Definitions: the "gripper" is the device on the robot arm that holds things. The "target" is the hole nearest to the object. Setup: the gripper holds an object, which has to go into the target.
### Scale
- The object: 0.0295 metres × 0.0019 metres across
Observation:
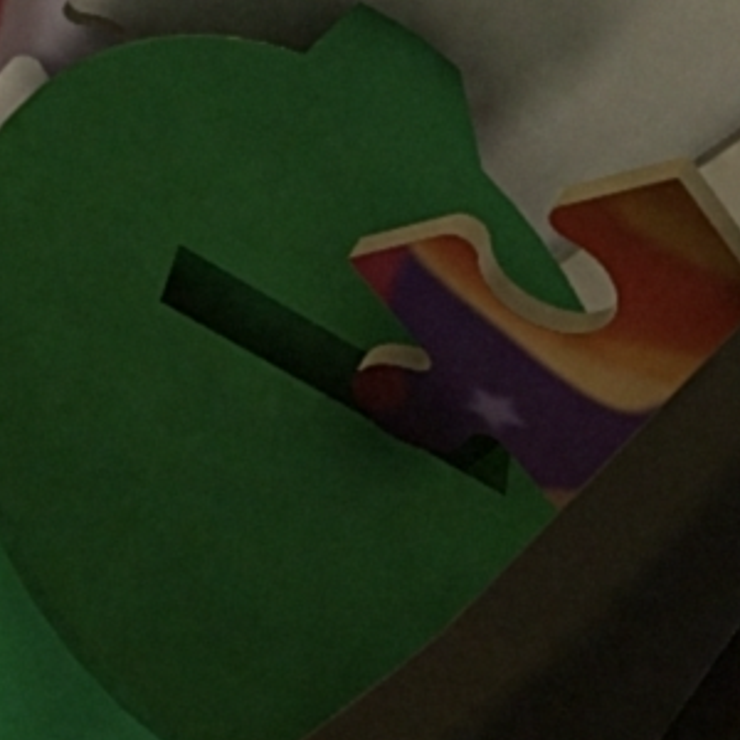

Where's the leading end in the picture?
(371, 405)
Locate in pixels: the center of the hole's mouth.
(346, 373)
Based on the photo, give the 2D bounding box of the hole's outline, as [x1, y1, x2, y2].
[159, 243, 511, 497]
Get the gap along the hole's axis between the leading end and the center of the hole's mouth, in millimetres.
1 mm
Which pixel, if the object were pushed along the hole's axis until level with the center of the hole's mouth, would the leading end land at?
(360, 414)
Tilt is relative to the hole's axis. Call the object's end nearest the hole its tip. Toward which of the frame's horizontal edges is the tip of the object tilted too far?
Toward the top edge
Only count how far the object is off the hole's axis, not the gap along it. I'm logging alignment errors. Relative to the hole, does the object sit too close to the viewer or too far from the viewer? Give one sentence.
It sits too close to the viewer.
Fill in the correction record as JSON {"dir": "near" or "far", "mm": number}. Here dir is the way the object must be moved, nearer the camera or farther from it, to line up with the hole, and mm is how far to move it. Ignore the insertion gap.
{"dir": "far", "mm": 1}
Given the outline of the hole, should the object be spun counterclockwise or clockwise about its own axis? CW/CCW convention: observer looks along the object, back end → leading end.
Counterclockwise
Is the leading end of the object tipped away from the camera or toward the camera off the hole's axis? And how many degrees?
Away, 7°
